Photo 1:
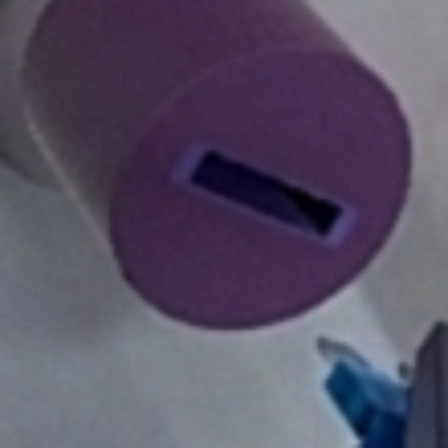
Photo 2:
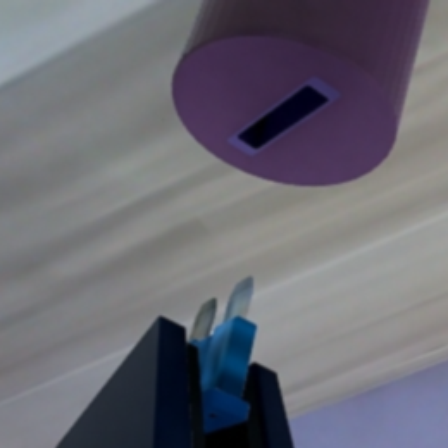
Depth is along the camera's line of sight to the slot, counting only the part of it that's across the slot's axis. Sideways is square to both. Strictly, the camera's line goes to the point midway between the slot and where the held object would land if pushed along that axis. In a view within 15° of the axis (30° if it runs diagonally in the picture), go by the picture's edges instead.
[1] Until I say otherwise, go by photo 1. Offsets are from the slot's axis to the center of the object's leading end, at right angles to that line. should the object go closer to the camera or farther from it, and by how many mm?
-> farther from the camera, 2 mm
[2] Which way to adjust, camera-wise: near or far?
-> Far.
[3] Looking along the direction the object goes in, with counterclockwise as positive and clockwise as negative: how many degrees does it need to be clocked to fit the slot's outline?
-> -3°
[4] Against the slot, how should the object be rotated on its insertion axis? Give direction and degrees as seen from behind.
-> Clockwise 3°
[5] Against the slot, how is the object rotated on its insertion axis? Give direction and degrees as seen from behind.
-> Anticlockwise 3°
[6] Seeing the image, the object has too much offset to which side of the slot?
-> The left
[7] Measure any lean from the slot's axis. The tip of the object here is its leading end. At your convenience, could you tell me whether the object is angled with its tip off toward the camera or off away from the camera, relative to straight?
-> Away
